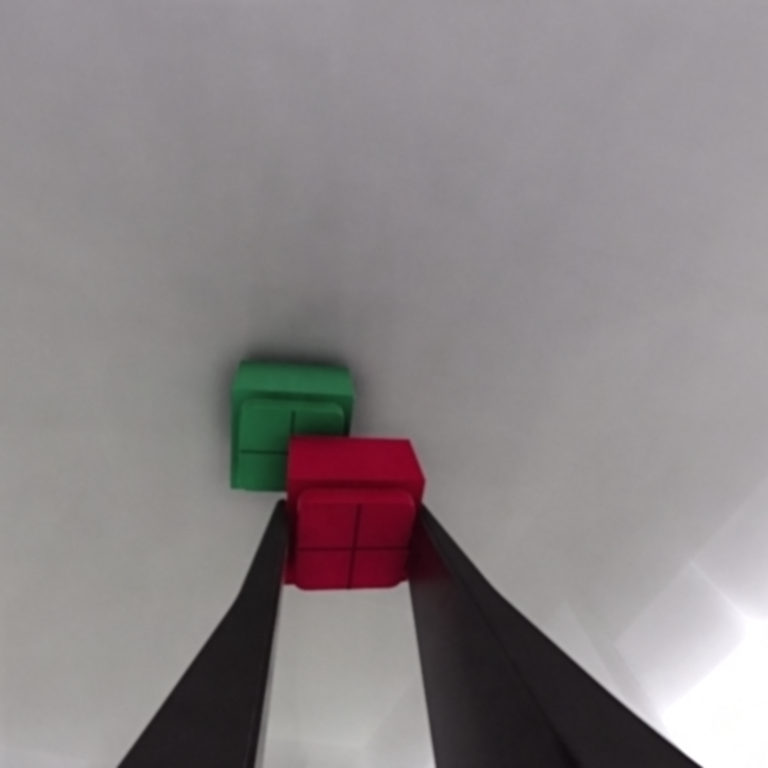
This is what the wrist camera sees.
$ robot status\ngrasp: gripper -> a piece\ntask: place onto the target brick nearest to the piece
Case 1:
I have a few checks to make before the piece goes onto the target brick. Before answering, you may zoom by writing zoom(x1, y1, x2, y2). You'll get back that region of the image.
zoom(190, 210, 570, 590)
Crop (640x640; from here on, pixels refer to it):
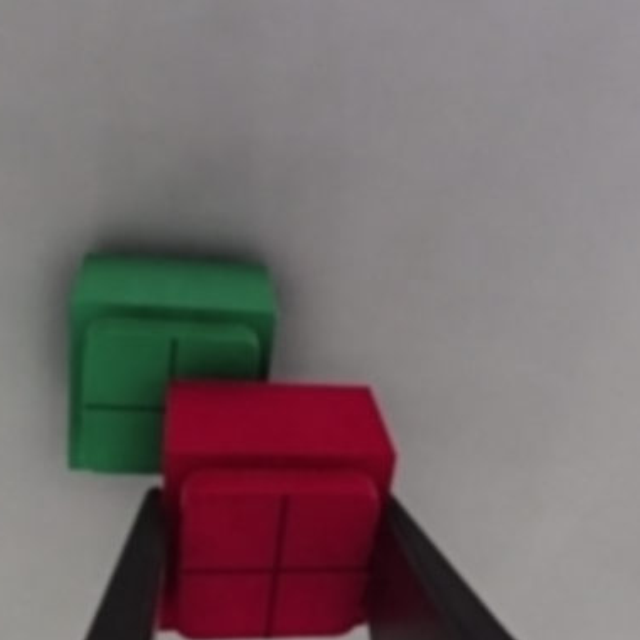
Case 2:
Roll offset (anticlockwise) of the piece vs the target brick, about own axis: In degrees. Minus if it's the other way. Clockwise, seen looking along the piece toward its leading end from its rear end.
1.0
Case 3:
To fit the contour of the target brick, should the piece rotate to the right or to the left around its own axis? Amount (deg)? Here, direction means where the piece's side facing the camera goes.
1.0° right
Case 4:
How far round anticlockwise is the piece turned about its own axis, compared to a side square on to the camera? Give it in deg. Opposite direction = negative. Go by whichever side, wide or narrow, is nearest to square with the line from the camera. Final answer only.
-11.1
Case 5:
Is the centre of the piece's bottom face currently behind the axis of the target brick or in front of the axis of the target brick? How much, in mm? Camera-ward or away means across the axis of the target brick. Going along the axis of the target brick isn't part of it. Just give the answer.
11.2 mm behind
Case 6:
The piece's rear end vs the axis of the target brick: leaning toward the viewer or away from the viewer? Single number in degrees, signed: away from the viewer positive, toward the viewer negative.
-1.3
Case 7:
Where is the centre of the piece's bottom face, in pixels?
(262, 466)
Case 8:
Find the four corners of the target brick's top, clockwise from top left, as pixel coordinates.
(82, 329), (262, 339), (245, 479), (79, 476)
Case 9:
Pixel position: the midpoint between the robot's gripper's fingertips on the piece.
(263, 501)
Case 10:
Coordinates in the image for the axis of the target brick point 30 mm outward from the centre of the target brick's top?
(163, 544)
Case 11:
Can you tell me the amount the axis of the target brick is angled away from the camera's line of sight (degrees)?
33.2
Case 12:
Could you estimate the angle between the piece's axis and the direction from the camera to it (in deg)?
36.3
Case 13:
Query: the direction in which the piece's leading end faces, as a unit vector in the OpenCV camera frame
[-0.15, -0.40, 0.90]
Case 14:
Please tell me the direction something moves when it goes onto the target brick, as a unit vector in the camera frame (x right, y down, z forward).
[-0.16, -0.42, 0.89]
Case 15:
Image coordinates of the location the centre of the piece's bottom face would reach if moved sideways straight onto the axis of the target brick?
(168, 415)
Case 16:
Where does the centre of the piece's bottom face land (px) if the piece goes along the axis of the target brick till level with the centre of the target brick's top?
(262, 460)
